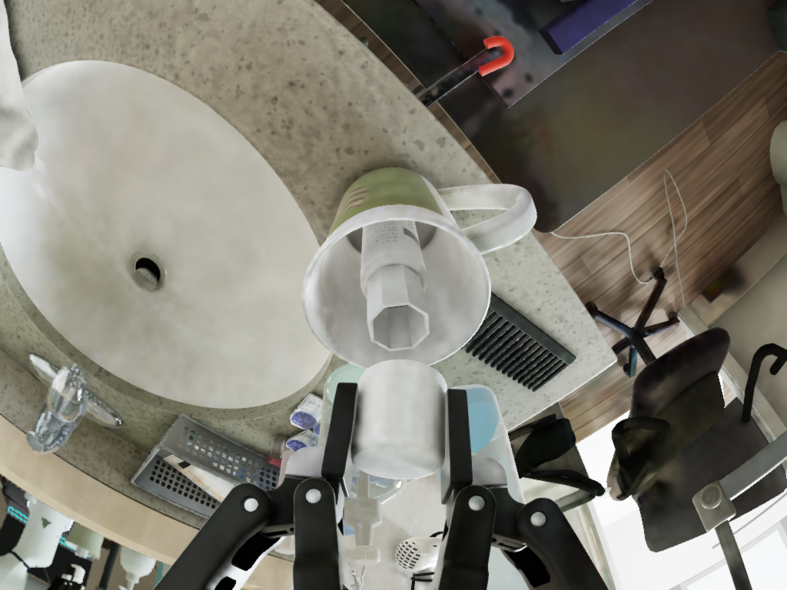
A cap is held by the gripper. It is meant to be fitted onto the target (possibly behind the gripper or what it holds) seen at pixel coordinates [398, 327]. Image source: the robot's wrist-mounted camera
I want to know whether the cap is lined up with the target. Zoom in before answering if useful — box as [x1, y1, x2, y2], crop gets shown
[260, 250, 530, 520]
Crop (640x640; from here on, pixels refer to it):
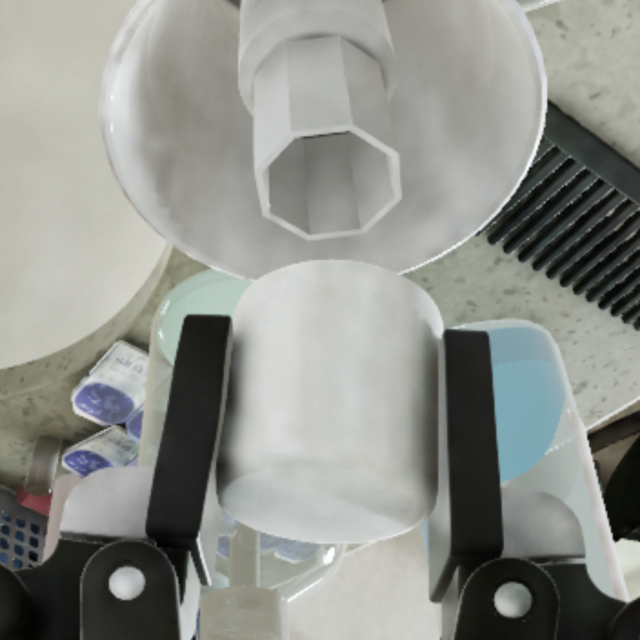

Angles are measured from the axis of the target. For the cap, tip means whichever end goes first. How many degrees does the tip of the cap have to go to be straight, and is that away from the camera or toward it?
6°, away from the camera

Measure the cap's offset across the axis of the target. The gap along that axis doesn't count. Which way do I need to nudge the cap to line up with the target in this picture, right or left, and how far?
Right, 1 mm

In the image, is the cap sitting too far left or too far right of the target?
Left

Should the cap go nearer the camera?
Yes

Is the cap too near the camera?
No

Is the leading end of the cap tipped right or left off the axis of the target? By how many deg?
Right, 8°

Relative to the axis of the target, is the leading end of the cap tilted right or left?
Right

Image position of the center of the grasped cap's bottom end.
[338, 318]

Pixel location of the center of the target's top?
[329, 184]

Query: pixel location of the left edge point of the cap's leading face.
[237, 316]

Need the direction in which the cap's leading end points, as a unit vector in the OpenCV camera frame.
[0.08, -0.66, 0.75]

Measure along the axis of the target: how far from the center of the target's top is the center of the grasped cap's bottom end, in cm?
3.0 cm

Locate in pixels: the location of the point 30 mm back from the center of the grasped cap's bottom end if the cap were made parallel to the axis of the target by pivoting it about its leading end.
[354, 470]

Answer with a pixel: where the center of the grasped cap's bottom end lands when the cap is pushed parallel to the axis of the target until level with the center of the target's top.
[326, 200]
